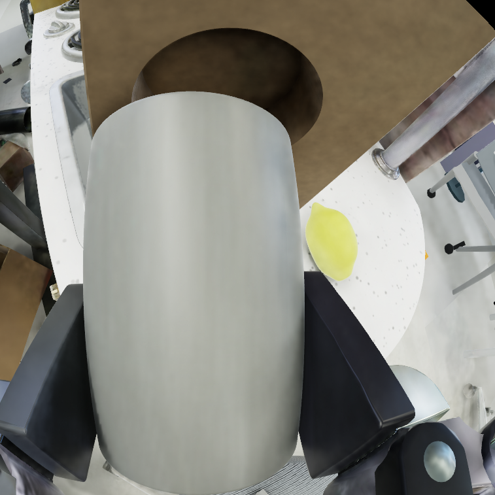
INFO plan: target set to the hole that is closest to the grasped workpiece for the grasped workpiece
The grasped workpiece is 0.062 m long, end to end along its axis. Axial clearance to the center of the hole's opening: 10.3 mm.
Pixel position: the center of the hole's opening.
[228, 109]

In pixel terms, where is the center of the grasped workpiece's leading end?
[190, 150]

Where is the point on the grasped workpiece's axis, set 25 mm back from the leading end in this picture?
[192, 262]

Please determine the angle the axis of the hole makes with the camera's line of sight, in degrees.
41

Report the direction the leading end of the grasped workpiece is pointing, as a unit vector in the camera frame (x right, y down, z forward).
[-0.03, -1.00, 0.02]

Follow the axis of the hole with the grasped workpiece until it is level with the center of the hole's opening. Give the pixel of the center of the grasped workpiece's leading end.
[190, 120]

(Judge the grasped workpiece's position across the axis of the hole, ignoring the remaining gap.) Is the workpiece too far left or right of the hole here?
left

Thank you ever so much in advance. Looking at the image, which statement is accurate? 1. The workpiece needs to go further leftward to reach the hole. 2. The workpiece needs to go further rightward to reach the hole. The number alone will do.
2

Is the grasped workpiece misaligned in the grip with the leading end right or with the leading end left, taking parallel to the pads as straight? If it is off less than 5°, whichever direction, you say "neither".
neither

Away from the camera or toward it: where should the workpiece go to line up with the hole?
Toward it

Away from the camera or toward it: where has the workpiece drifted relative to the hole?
Away from it

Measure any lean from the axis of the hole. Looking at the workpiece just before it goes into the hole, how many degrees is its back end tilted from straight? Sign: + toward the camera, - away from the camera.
-11°

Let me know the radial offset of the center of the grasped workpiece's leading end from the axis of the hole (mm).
9.6
